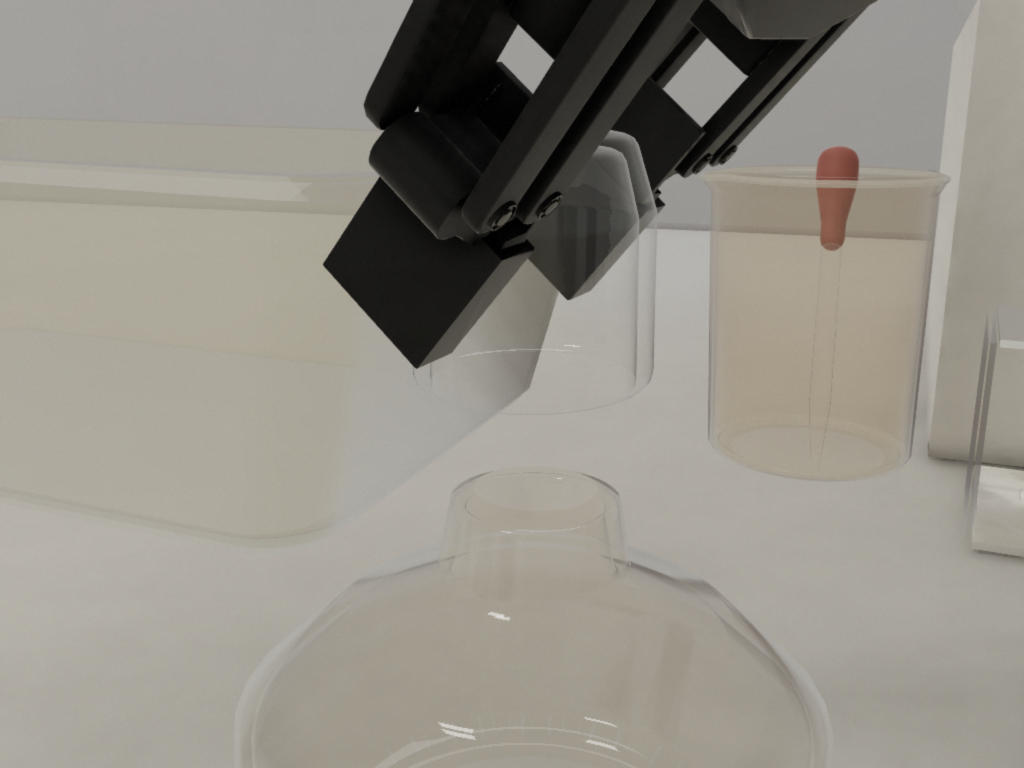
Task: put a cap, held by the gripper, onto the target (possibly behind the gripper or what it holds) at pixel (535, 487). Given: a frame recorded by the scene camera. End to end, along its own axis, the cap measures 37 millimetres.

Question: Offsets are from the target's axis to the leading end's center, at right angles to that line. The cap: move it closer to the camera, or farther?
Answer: Closer
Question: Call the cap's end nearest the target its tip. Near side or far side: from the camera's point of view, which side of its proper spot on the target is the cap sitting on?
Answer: Far side
